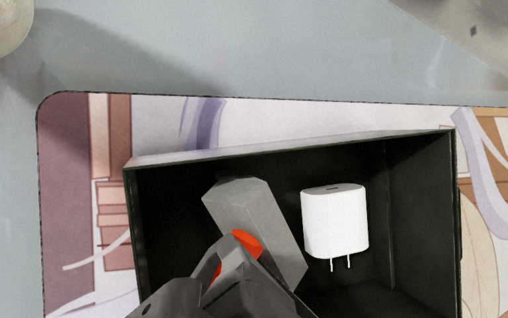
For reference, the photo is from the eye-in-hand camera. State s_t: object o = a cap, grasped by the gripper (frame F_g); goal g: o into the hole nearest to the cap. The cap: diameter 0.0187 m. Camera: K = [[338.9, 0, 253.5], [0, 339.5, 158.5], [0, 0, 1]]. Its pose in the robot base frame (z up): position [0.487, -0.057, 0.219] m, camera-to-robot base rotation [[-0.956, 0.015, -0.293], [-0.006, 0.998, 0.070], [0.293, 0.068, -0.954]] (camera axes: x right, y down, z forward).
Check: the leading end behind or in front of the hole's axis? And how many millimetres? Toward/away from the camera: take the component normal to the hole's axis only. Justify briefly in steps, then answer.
Leading end at (247, 241), hole at (246, 242)
Gap along the axis ≈ 0.7 mm
Pushed straight in, it lands at (247, 240)
Its miss has a component of 2.1 px toward the viewer
Scale that way ≈ 0.79 px/mm
Offset = 2.1 / 0.79 = 2.7 mm
So: 2.7 mm in front

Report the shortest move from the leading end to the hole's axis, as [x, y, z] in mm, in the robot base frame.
[0.0, 1.6, -2.2]

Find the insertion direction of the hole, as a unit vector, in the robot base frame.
[-0.72, -0.56, -0.42]

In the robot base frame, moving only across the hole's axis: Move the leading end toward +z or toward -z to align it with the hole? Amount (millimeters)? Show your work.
Move to the right ≈ 0.1 mm, along [-0.69, 0.60, 0.40]
Move away from the viewer ≈ 2.7 mm, along [0.03, 0.57, -0.82]
z: 0.1 × 0.4 + 2.7 × -0.82 = -2.2 mm
So: 2.2 mm -z

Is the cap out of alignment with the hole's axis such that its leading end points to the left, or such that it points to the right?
left

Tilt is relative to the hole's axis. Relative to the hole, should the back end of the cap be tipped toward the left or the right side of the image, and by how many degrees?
Toward the left side, 4 degrees
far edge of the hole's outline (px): (242, 248)
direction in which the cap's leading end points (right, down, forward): [0.52, -0.64, 0.57]
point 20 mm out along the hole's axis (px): (222, 272)
